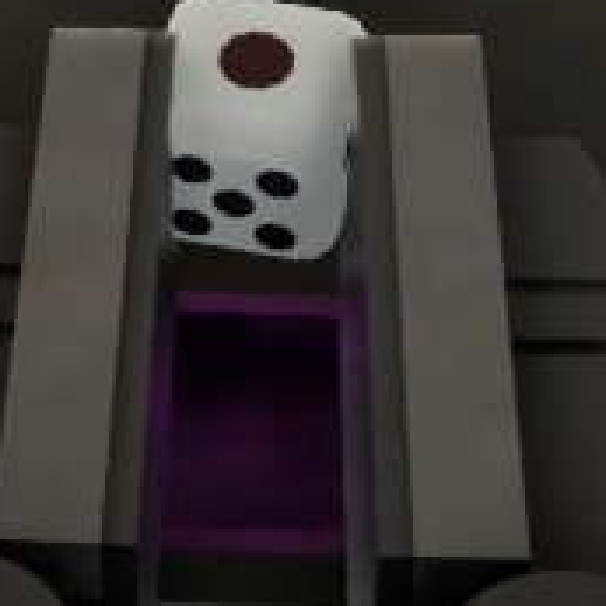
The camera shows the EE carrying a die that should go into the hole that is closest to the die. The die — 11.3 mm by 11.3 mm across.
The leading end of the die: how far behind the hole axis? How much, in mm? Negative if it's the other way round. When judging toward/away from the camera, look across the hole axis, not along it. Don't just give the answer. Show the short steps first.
Leading end at (253, 187), hole at (236, 417)
Gap along the axis ≈ 15.6 mm
Pushed straight in, it lands at (247, 344)
Its miss has a component of 72.8 px away from the viewer
Scale that way ≈ 13.5 px/mm
Offset = 72.8 / 13.5 = 5.4 mm
Final answer: 5.4
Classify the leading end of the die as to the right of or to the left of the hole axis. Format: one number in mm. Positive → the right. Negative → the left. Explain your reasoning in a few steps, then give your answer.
Leading end at (253, 187), hole at (236, 417)
Gap along the axis ≈ 15.6 mm
Pushed straight in, it lands at (247, 344)
Its miss has a component of 9.0 px to the right
Scale that way ≈ 16.37 px/mm
Offset = 9.0 / 16.37 = 0.5 mm
Final answer: 0.5
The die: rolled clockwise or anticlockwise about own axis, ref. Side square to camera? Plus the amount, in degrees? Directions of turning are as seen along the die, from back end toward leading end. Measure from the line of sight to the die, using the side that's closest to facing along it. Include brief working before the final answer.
Across its leading end, its midline runs from (160, 171) to (347, 204)
Square to the camera, that would run from (157, 185) to (348, 190)
So it's rolled about 11° clockwise
Final answer: clockwise, 11°
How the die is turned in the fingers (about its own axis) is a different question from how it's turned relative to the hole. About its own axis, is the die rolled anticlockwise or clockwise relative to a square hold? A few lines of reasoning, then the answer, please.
Across its leading end, its midline runs from (160, 171) to (347, 204)
Square in the fingers, that would run from (157, 185) to (348, 190)
So it's rolled about 11° clockwise
Final answer: clockwise
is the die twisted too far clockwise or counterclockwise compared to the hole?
clockwise
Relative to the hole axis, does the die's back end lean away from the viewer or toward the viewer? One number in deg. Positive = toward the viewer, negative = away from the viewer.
0
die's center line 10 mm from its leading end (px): (255, 74)
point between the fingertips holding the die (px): (260, 240)
